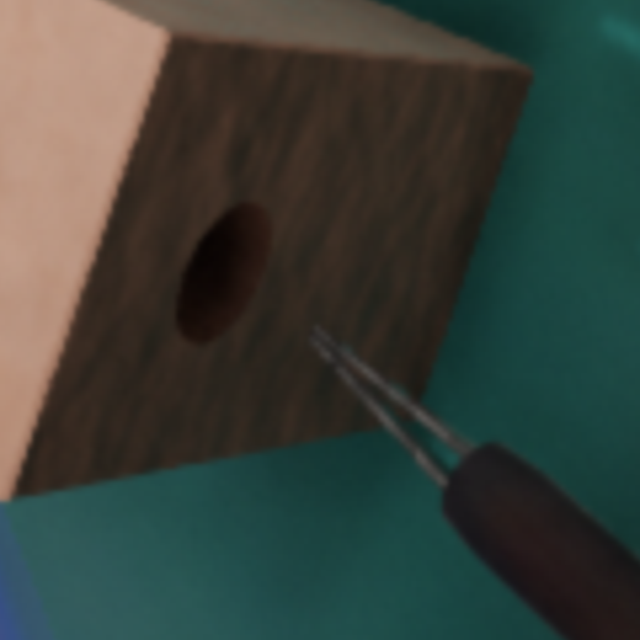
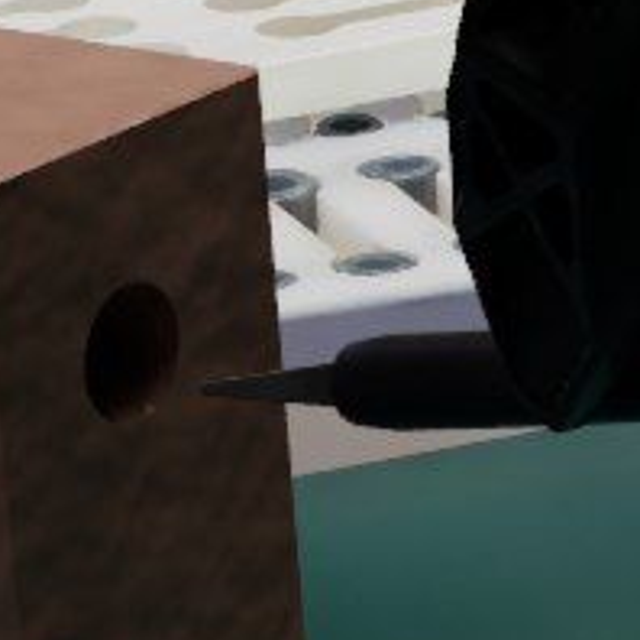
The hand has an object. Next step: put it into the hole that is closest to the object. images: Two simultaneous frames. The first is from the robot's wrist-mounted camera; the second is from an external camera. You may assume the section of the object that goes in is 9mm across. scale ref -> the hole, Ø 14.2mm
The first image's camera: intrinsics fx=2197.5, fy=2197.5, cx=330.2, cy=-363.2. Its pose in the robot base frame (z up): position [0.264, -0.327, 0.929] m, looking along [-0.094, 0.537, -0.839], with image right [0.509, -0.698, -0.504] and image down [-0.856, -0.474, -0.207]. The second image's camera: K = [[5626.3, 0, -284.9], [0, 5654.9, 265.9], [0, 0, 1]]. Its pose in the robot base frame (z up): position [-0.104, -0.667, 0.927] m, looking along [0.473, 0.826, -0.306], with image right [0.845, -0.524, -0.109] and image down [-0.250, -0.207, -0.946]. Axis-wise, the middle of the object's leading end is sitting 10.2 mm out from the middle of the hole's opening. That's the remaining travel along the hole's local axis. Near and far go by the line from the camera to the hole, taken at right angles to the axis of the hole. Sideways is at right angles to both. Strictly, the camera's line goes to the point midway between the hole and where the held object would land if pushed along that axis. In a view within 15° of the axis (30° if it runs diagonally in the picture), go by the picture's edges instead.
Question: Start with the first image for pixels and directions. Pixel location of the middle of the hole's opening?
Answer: [225, 273]
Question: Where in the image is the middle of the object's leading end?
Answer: [313, 332]
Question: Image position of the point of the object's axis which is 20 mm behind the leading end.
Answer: [453, 461]
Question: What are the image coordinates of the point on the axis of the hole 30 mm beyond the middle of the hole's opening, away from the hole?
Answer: [490, 415]
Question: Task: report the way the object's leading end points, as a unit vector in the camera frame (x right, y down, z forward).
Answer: [-0.61, -0.33, 0.72]
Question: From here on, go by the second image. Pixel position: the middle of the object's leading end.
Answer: [205, 388]
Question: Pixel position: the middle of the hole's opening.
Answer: [132, 353]
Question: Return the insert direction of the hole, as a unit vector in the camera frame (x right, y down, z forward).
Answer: [-0.71, -0.14, 0.69]
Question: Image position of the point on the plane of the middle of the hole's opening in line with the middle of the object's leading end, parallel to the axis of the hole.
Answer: [124, 372]
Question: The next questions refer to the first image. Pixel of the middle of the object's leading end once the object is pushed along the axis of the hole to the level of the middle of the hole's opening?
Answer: [229, 286]
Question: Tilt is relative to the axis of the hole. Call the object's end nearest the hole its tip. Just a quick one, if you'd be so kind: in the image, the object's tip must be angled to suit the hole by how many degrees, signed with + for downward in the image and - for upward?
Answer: +11°
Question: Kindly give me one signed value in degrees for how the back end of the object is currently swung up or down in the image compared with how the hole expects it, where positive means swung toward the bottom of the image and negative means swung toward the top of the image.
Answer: +11°
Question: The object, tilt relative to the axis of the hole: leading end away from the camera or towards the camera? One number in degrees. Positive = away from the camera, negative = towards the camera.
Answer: 11
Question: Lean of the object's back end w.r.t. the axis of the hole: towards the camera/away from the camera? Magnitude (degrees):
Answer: 11 deg towards
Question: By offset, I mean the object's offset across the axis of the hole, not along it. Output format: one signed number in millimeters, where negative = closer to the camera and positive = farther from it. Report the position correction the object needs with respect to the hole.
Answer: -1.9
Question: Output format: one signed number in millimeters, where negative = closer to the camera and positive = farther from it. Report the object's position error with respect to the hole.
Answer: 1.9
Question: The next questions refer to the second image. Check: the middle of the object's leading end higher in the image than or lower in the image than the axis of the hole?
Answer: Lower
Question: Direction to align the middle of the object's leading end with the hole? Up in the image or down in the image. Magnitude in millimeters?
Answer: 2.0 mm up
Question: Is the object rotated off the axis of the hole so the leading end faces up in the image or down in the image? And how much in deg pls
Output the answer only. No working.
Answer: 9 deg down
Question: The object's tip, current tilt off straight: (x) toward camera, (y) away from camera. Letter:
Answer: y
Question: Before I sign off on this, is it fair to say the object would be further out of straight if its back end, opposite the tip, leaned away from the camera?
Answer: No
